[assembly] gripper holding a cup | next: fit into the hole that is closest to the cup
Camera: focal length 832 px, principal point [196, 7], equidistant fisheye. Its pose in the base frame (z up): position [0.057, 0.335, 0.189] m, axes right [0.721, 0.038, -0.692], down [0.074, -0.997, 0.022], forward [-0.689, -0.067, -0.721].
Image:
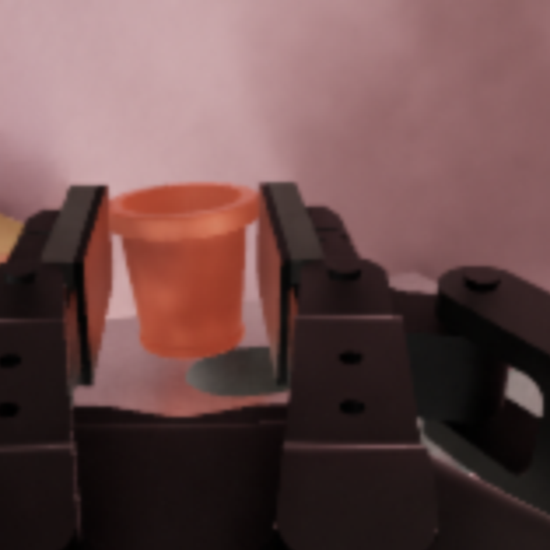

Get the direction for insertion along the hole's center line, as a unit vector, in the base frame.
[0.18, -0.98, 0.00]
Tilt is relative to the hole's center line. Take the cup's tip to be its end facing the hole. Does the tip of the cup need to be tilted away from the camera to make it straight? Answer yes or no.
no
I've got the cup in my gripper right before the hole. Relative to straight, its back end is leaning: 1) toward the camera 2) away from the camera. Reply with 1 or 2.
1
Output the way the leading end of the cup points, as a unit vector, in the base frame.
[0.13, -0.99, -0.03]
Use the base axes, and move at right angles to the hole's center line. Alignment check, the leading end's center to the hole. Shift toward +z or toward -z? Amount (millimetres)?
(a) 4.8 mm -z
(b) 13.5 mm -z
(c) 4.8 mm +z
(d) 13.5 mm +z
a
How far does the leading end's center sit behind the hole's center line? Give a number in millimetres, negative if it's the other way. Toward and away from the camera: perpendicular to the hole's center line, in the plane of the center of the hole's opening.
4.5
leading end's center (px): [192, 338]
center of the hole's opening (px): [254, 369]
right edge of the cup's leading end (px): [245, 334]
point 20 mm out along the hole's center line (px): [245, 274]
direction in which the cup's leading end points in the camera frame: [0.07, 1.00, 0.00]
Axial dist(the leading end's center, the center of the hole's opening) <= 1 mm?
no
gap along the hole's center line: 6.3 mm
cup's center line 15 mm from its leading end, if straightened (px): [185, 268]
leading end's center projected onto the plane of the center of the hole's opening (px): [195, 367]
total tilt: 3.6°
